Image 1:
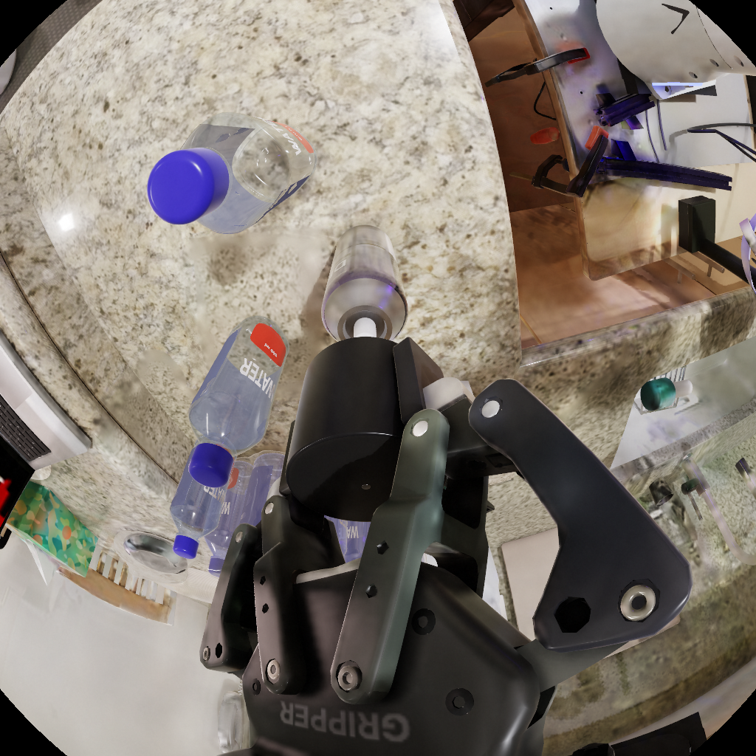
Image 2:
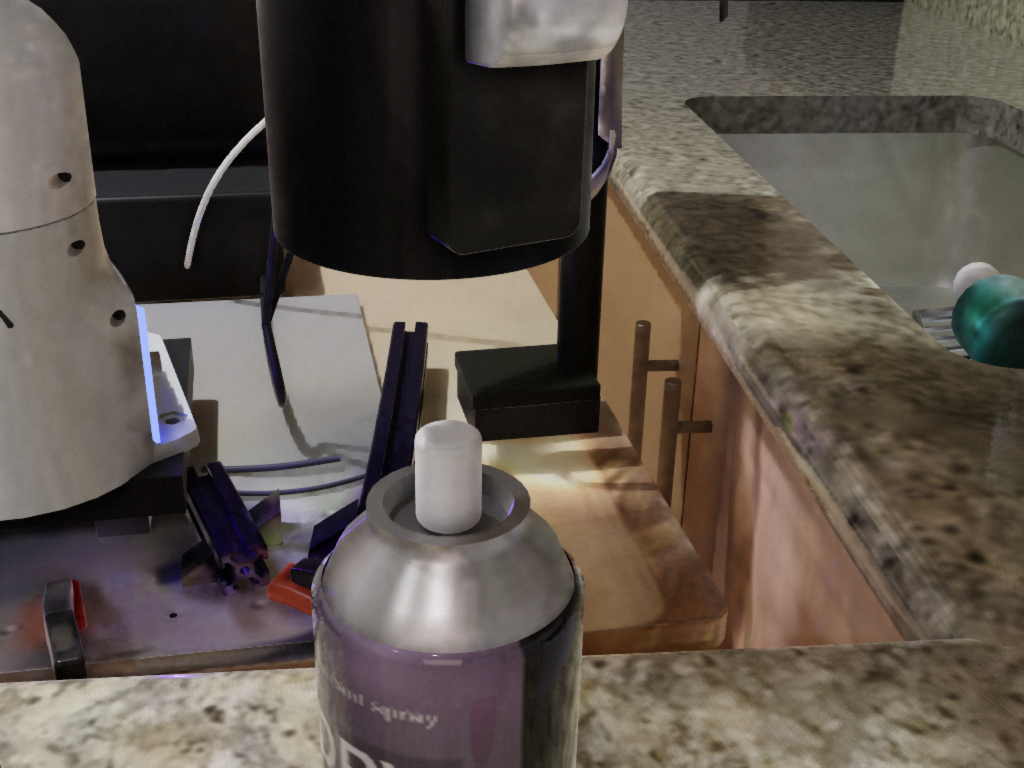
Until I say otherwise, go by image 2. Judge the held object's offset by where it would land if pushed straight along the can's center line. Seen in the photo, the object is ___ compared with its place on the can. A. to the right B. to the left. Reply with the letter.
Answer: B

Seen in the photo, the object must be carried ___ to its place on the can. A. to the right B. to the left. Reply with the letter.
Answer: A

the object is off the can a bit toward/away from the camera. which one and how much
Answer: away, 0.9 mm
